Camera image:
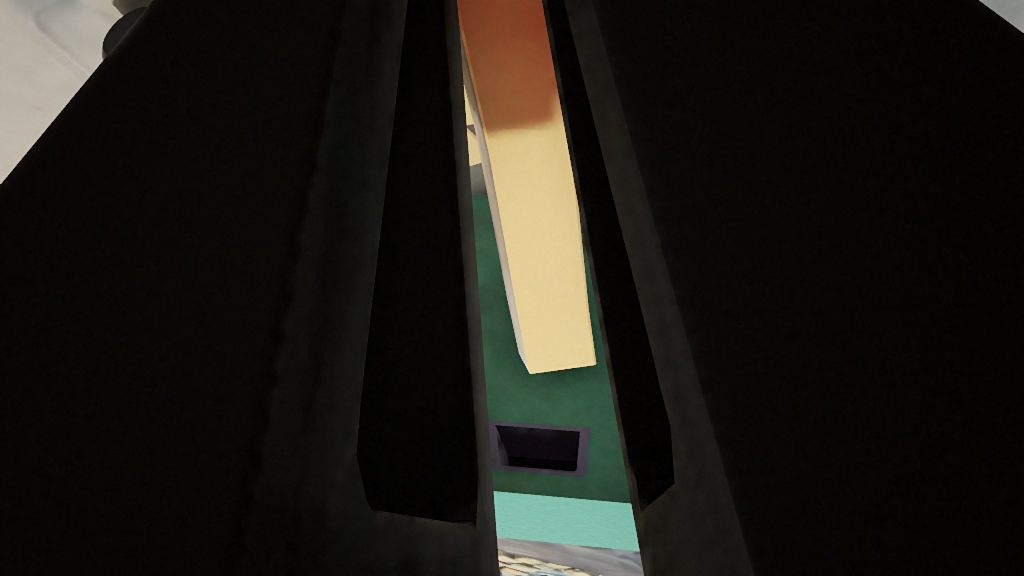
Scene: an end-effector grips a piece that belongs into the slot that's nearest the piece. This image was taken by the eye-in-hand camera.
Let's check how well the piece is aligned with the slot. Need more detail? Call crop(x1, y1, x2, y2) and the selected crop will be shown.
crop(390, 190, 720, 520)
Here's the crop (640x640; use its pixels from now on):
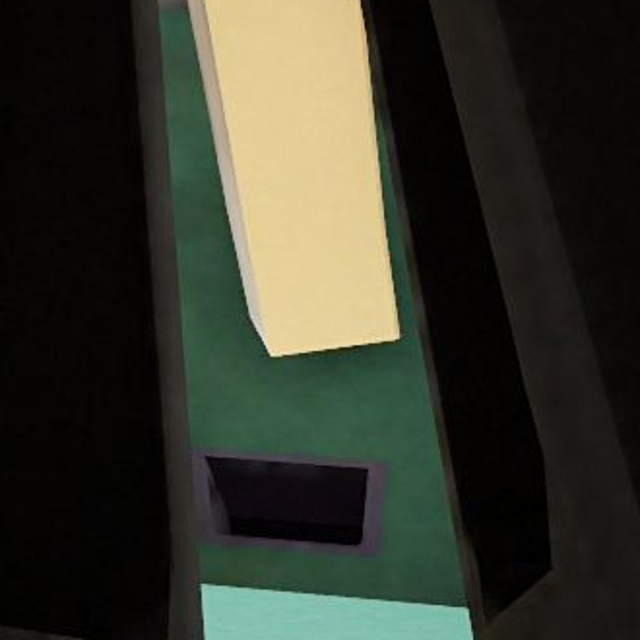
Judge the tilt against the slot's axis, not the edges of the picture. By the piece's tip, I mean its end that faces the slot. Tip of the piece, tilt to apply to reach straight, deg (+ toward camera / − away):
-6°
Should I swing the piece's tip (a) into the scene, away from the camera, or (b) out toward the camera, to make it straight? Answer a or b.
a
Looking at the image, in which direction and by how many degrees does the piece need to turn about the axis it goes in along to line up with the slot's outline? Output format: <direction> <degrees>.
clockwise 12
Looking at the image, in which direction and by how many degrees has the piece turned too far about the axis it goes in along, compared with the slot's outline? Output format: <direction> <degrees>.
counterclockwise 12
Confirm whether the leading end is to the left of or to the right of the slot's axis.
right
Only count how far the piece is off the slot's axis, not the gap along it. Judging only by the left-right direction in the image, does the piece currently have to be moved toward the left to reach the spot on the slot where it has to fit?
Yes
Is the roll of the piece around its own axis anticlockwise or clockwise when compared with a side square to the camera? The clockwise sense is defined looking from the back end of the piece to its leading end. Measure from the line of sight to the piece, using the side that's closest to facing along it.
clockwise
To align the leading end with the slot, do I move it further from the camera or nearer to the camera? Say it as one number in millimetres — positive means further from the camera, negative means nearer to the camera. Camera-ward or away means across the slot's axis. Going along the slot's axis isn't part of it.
-7
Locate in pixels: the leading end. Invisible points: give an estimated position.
(324, 328)
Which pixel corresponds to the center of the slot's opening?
(281, 500)
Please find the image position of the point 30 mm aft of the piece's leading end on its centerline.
(280, 86)
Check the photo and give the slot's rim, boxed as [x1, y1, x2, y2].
[204, 455, 367, 545]
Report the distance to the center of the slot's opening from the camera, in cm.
14.6 cm
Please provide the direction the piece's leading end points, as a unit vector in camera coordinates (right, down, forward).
[0.13, 0.57, 0.81]
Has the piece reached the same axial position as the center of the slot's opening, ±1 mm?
no
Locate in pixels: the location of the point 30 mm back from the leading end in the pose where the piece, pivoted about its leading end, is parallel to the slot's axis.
(284, 127)
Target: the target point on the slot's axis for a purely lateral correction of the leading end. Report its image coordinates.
(260, 434)
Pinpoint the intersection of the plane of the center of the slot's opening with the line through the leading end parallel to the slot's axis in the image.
(339, 402)
